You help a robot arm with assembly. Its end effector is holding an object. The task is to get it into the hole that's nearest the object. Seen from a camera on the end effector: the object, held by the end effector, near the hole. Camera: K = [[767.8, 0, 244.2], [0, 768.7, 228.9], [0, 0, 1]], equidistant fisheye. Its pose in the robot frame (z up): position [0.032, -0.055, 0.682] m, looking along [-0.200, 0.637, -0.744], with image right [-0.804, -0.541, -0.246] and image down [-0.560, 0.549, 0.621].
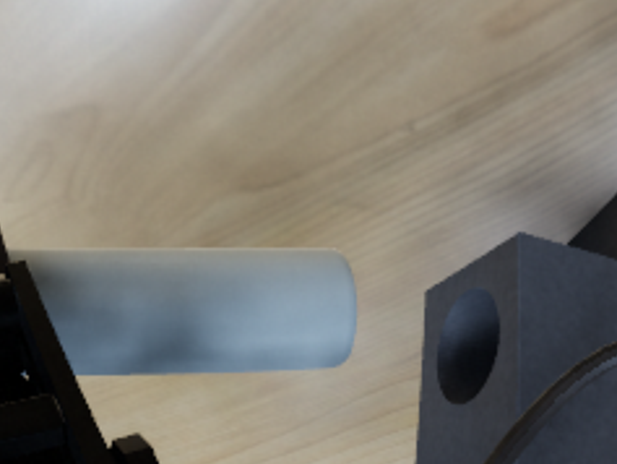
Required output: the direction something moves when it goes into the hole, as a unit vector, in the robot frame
[-0.93, -0.26, -0.25]
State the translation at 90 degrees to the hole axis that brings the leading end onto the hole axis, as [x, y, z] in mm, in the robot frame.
[-0.9, 4.0, -0.5]
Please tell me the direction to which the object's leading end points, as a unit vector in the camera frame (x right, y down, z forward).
[0.98, 0.00, 0.22]
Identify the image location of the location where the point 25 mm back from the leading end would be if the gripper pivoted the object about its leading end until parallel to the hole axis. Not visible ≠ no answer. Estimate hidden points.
(219, 281)
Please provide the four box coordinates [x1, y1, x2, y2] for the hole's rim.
[437, 287, 499, 404]
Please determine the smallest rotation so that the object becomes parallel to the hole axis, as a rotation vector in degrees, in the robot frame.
[0, 10, -9]
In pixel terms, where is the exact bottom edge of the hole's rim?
(453, 403)
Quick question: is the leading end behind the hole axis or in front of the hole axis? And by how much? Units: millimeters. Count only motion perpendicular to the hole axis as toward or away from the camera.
3 mm in front
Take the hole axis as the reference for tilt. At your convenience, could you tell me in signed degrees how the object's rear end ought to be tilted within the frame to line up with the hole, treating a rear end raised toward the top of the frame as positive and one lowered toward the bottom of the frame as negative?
+13°
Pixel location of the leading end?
(338, 307)
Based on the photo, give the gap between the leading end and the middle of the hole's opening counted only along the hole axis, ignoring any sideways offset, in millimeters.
33
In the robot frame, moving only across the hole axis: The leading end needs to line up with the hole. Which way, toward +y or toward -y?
+y
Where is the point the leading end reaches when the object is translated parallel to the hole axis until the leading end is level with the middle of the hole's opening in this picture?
(476, 336)
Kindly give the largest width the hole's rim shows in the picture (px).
119
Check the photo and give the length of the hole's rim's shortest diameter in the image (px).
59
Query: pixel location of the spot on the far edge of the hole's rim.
(439, 339)
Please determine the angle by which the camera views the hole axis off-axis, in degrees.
60
